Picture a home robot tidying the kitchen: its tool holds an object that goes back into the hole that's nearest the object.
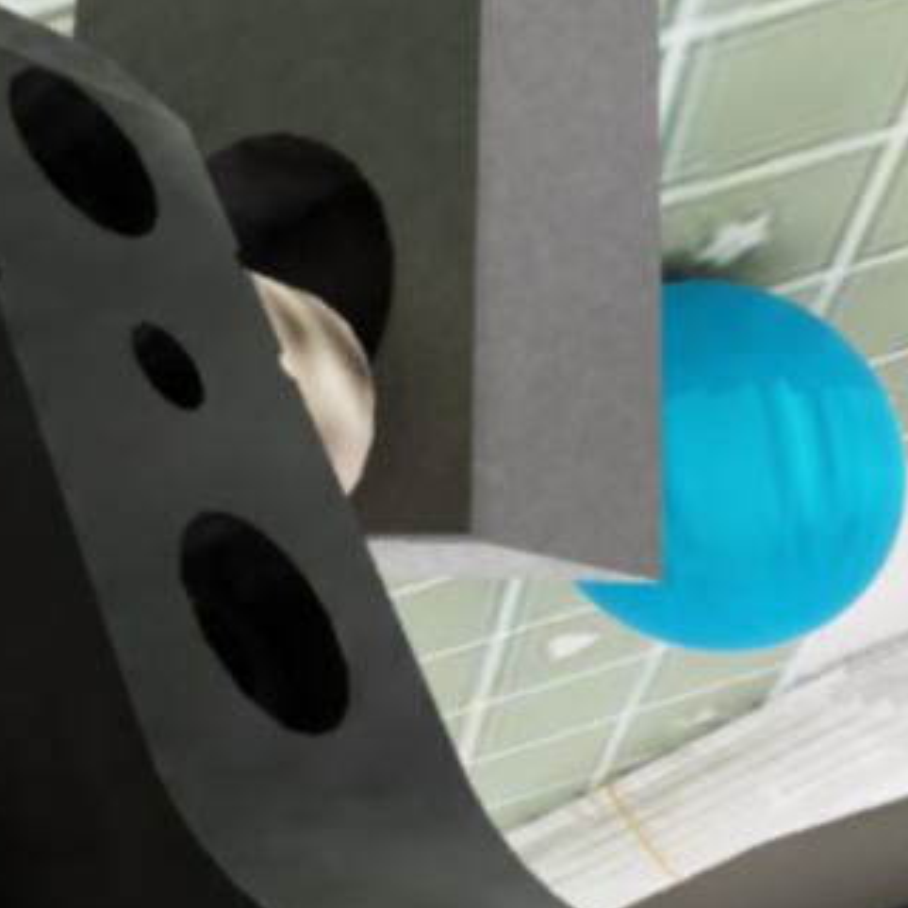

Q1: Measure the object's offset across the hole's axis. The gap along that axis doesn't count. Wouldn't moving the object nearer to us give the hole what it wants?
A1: No
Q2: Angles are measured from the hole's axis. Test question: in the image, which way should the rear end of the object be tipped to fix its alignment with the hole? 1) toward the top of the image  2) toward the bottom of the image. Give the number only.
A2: 2
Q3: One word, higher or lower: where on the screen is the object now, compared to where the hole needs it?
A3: lower
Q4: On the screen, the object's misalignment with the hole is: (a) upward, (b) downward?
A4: (b) downward
